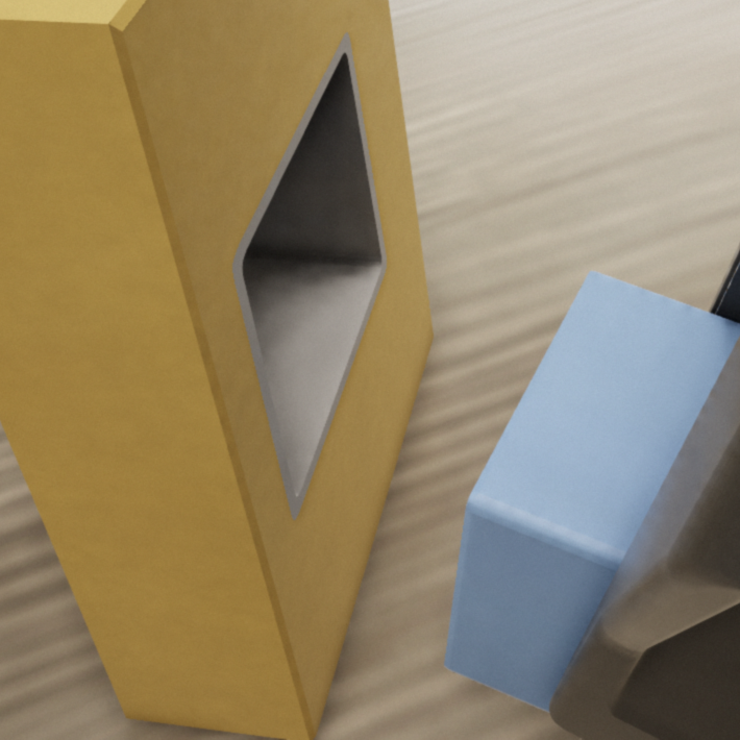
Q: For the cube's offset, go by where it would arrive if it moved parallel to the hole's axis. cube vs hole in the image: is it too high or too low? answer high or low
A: low
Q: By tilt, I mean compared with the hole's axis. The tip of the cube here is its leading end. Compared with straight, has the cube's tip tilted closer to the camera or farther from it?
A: Farther from the camera.
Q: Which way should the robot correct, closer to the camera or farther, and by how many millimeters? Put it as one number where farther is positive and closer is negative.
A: +6.9 mm
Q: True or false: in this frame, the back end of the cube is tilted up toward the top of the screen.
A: False
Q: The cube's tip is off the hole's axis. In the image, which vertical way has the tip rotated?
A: Up
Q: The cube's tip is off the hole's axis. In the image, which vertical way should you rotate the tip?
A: Down
